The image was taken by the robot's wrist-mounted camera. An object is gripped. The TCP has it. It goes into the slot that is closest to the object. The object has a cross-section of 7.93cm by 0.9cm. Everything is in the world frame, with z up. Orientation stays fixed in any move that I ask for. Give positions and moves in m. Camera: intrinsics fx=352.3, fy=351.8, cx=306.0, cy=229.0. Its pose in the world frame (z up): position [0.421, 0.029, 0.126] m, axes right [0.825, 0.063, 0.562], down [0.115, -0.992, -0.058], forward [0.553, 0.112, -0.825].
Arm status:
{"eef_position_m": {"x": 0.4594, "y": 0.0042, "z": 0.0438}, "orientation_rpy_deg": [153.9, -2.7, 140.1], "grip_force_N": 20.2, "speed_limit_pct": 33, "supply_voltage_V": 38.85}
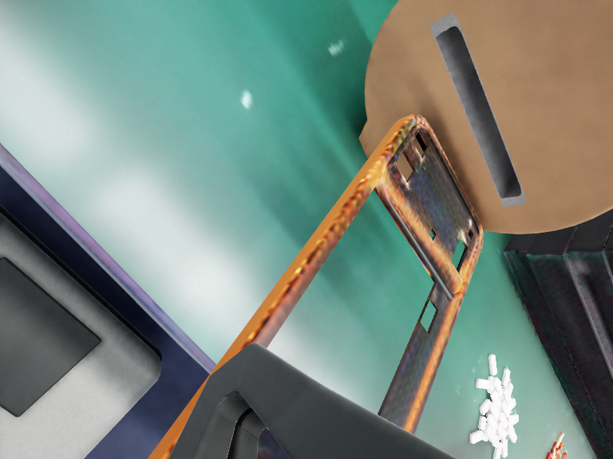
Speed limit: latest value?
33%
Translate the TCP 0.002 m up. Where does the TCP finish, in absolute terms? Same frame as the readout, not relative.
{"x": 0.4594, "y": 0.0042, "z": 0.0458}
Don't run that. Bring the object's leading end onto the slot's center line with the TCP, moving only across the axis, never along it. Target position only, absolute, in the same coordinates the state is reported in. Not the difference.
{"x": 0.4467, "y": 0.0185, "z": 0.0626}
